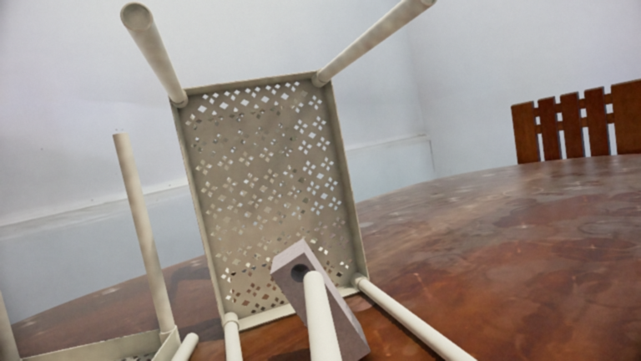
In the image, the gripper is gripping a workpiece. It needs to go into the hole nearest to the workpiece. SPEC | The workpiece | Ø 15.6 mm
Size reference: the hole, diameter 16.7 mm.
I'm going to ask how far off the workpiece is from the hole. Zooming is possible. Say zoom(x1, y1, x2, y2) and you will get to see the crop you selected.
zoom(260, 220, 360, 320)
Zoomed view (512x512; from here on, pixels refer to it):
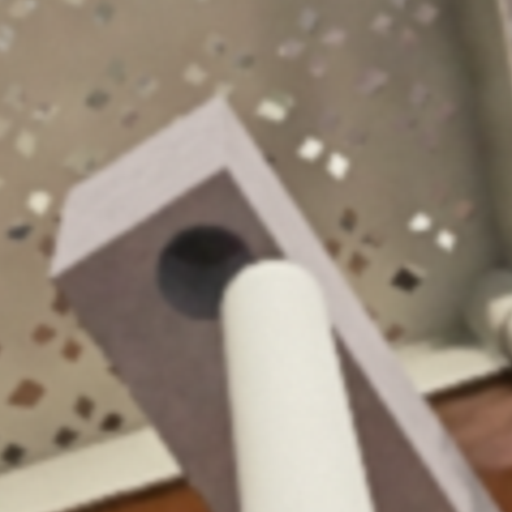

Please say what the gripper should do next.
Swing the workpiece's tail end 5° toward the camera, pivoting on its leading end. Shift the workpiece 10.2 mm left and 5.2 mm away from the camera. Then guide it straight in.

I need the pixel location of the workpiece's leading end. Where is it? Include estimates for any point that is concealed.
[272, 308]

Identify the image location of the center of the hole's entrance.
[205, 272]

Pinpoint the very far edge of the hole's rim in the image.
[209, 320]

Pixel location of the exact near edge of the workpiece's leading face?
[269, 260]

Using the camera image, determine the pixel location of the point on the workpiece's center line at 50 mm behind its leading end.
[301, 480]

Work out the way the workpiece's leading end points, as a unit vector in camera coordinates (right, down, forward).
[-0.09, -0.16, 0.98]

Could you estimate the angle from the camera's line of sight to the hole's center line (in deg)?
19°

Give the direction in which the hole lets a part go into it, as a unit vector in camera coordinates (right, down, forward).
[-0.07, -0.07, 1.00]

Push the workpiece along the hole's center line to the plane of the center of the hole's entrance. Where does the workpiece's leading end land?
[263, 237]

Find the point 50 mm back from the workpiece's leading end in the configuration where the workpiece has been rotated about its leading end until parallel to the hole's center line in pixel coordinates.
[291, 448]
